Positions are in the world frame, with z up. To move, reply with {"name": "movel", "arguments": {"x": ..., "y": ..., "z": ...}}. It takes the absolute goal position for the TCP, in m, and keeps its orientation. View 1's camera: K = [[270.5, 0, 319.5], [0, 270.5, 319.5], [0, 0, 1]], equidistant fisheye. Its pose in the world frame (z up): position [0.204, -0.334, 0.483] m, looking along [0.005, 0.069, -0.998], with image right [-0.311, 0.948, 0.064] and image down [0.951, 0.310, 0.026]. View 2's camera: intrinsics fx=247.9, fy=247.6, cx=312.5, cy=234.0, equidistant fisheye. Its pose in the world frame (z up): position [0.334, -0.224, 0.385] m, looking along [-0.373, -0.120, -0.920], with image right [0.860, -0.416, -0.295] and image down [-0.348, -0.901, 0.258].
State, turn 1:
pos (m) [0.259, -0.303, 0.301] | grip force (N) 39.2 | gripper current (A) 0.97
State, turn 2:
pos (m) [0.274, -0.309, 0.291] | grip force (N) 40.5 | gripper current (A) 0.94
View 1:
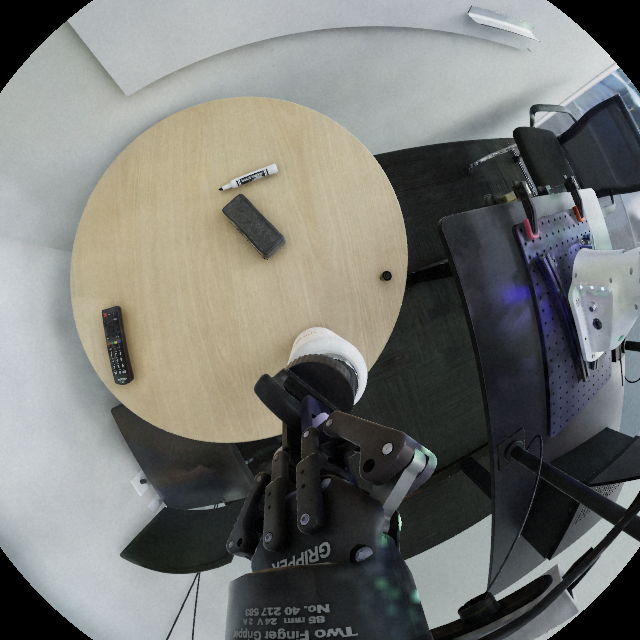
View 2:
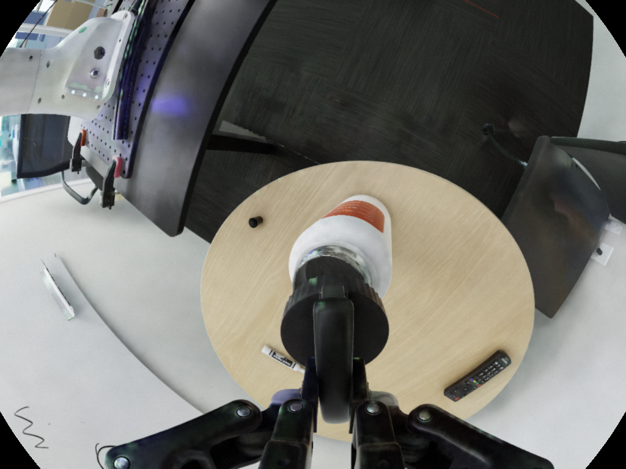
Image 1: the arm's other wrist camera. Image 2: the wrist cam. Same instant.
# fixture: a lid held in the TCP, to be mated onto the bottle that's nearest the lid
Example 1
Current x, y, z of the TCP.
[0.274, -0.309, 0.291]

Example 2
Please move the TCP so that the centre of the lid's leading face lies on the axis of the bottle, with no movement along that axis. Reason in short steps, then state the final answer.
Now at [0.274, -0.309, 0.291]
Move by [-0.002, 0.014, 0.000]
x: 0.274 - 0.002 = 0.272
y: -0.309 + 0.014 = -0.295
z: 0.291 + 0.000 = 0.291
Answer: {"name": "movel", "arguments": {"x": 0.272, "y": -0.295, "z": 0.291}}

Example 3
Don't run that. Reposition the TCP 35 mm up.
{"name": "movel", "arguments": {"x": 0.274, "y": -0.309, "z": 0.326}}
